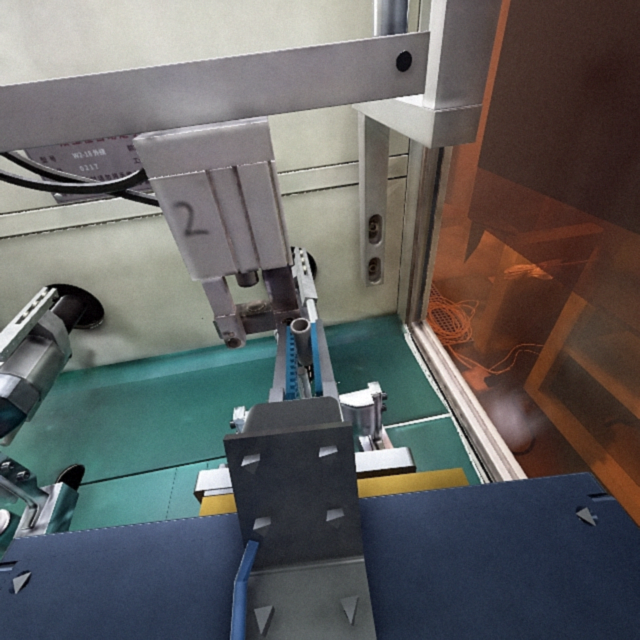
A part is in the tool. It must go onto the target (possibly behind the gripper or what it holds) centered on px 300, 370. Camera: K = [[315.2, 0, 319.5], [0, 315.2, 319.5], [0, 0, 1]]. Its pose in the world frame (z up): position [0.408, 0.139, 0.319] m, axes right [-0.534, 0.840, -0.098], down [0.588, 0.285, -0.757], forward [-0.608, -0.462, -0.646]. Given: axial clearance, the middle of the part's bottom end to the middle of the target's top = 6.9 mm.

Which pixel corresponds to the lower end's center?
(306, 359)

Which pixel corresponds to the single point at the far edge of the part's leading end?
(305, 353)

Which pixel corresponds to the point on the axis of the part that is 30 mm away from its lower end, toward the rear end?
(300, 325)

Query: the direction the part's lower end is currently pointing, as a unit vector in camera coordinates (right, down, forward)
[0.07, 0.68, 0.73]

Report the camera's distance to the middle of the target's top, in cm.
19.2 cm

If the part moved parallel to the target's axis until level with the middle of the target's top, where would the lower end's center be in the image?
(307, 367)

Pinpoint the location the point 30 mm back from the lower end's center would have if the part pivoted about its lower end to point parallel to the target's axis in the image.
(299, 321)

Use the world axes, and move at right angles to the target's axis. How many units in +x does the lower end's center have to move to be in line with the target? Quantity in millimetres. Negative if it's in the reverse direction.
4

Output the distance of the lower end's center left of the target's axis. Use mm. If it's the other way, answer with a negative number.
-5

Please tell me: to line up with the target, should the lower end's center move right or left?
left

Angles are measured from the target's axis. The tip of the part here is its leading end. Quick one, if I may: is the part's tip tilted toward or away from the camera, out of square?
Away

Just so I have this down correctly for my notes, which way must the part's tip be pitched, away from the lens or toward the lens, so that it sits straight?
Toward

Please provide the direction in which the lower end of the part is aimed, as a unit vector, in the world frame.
[-0.08, -0.08, -0.99]

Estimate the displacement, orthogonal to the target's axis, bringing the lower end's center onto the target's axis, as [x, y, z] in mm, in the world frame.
[4.0, -2.5, 0.0]

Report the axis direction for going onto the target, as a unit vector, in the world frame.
[0.00, 0.00, -1.00]
